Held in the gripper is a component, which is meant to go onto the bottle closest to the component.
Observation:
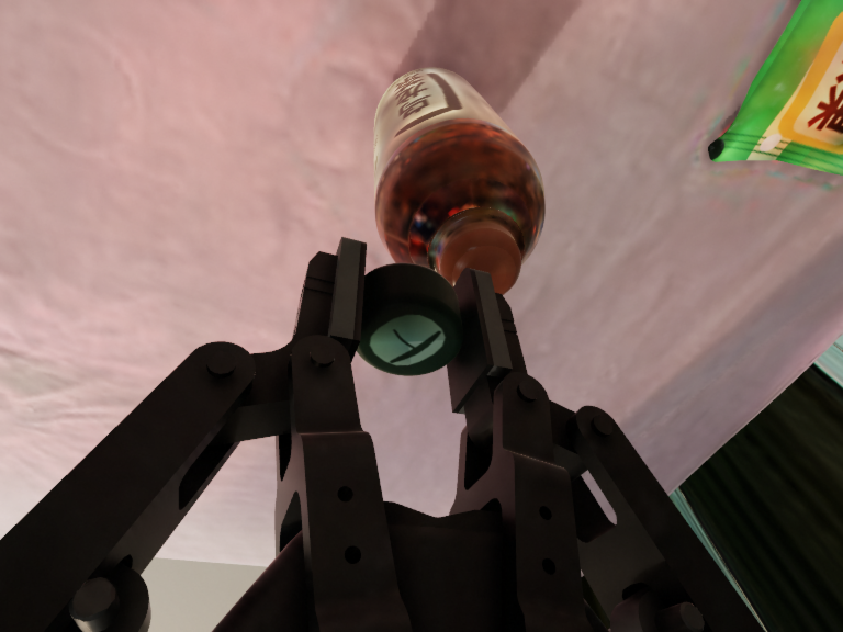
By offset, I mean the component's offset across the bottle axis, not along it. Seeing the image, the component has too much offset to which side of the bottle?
The left

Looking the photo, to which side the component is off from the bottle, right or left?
Left

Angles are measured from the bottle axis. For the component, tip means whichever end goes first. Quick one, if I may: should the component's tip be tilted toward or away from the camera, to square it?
Away

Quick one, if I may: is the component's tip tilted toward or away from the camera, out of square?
Toward

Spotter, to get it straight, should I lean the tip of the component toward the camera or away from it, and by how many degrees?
Away from the camera, 7°

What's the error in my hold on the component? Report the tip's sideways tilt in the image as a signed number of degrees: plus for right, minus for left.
4°

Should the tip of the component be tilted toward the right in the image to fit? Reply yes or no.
no
